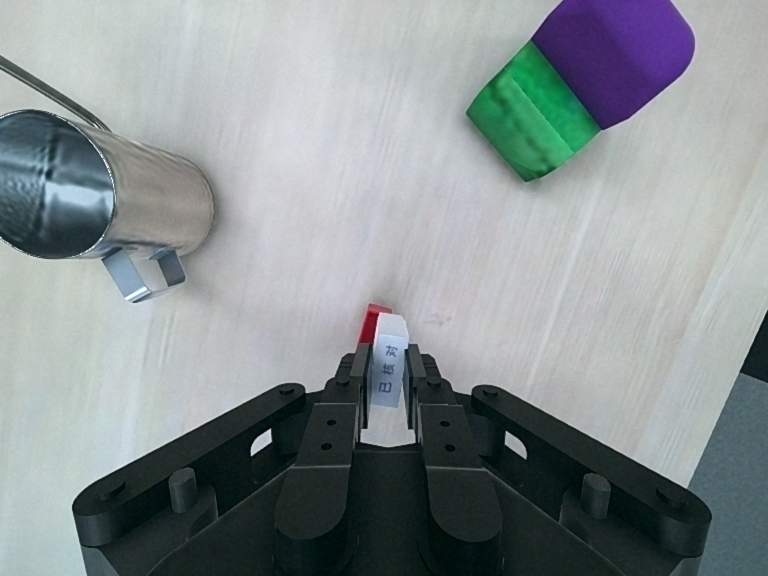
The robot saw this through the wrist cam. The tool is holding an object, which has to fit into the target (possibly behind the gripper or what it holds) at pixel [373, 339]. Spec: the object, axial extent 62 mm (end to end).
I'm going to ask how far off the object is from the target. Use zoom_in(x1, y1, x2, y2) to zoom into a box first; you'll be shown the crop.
zoom_in(300, 290, 450, 440)
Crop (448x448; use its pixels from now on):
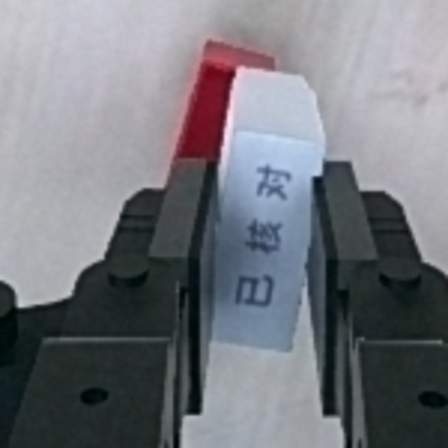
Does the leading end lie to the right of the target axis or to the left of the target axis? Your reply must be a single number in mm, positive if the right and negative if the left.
8.9
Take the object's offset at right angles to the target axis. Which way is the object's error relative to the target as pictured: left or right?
Right
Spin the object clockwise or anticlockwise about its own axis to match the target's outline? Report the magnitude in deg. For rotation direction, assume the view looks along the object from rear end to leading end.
Clockwise, 7 degrees
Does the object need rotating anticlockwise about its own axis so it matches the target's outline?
No
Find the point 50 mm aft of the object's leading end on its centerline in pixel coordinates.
[261, 218]
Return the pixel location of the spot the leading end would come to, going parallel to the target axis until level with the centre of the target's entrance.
[258, 145]
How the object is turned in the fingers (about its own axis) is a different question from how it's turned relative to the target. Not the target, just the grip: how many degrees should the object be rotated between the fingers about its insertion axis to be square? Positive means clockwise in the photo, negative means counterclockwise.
-9°
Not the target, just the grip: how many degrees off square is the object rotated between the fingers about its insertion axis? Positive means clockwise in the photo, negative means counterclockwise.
9°
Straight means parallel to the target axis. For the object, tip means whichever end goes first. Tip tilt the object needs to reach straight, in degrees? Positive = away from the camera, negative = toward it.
-5°
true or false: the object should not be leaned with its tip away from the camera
true
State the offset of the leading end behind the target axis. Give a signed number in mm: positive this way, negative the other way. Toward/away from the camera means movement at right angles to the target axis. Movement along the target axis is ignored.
-0.9
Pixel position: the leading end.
[258, 149]
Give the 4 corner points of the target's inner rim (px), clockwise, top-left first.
[205, 63], [274, 83], [230, 230], [162, 211]
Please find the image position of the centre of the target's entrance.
[218, 148]
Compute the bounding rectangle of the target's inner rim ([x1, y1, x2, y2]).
[162, 63, 274, 230]
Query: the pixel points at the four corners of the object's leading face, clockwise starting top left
[237, 65], [305, 76], [280, 231], [212, 220]
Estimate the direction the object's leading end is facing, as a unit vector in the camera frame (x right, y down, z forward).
[0.00, -0.07, 1.00]
